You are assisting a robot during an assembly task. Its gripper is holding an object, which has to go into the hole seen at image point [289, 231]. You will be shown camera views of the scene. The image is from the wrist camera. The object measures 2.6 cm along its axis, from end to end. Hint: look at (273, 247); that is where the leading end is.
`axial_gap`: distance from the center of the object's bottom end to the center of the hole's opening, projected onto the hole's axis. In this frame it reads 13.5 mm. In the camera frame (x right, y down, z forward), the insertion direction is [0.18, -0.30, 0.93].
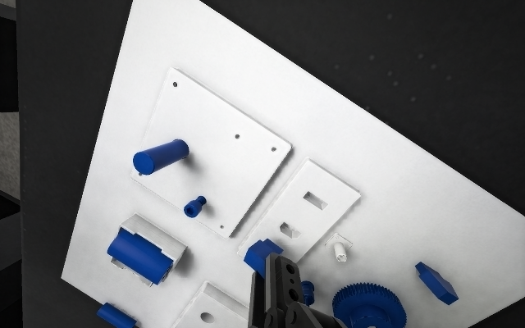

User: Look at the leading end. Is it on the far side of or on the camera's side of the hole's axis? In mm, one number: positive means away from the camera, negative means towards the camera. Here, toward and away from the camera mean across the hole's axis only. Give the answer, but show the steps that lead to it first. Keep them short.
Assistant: Leading end at (273, 247), hole at (289, 231)
Gap along the axis ≈ 13.5 mm
Pushed straight in, it lands at (275, 237)
Its miss has a component of 7.9 px away from the camera
Scale that way ≈ 0.94 px/mm
Offset = 7.9 / 0.94 = 8.4 mm
So: +8.4
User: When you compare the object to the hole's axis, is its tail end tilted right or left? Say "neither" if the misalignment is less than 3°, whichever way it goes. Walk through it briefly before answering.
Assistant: Leading end at (273, 247)
20 mm back along its center line: (261, 259)
If it were straight, that would be at (270, 266)
The difference has a component of 9.9 px left
At about 1.36 px/mm, that's 9.9 / 1.36 = 7.3 mm
Its tail end leans asin(7.3 / 20) = 21° that way, so its leading end points right
So: Left
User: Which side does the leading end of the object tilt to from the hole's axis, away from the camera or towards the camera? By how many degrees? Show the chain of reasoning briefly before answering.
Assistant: Leading end at (273, 247)
20 mm back along its center line: (261, 259)
If it were straight, that would be at (270, 266)
The difference has a component of 3.8 px towards the camera
At about 1.06 px/mm, that's 3.8 / 1.06 = 3.6 mm
Its tail end leans asin(3.6 / 20) = 10° that way, so its leading end points away from the camera
So: 10° away
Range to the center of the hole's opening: 18.2 cm
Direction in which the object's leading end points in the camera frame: [0.51, -0.06, 0.86]
